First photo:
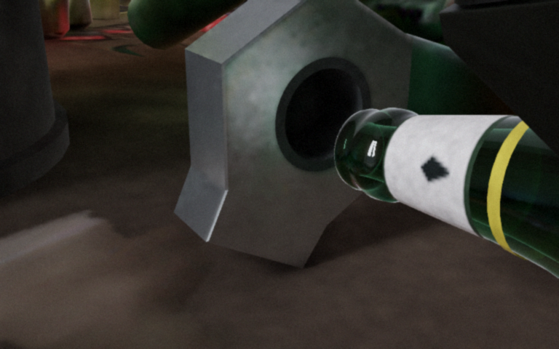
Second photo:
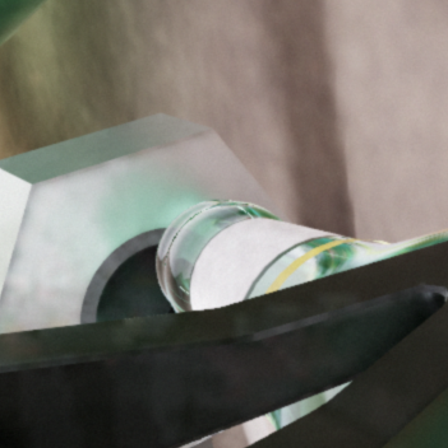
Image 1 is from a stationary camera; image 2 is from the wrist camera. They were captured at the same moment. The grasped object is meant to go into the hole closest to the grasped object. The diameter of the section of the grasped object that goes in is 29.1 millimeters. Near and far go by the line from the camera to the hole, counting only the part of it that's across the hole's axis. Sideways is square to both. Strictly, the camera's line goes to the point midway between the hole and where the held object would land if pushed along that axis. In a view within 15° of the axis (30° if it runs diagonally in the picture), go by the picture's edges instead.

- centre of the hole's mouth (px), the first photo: (325, 115)
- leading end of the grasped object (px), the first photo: (362, 148)
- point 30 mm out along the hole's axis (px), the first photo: (387, 142)
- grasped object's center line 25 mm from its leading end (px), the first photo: (419, 160)
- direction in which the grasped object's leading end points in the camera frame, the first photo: [-0.58, -0.18, 0.79]
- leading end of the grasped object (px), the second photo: (211, 256)
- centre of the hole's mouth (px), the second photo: (161, 310)
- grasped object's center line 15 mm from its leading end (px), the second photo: (237, 273)
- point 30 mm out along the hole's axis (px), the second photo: (231, 352)
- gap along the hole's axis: 0.006 m
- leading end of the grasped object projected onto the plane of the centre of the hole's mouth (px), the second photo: (196, 249)
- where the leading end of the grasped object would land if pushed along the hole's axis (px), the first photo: (349, 143)
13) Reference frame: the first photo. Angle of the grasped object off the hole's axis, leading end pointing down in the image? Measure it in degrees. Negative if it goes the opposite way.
8.9
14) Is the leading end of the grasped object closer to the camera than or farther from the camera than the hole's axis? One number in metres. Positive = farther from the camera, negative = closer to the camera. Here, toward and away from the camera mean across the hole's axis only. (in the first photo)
0.015
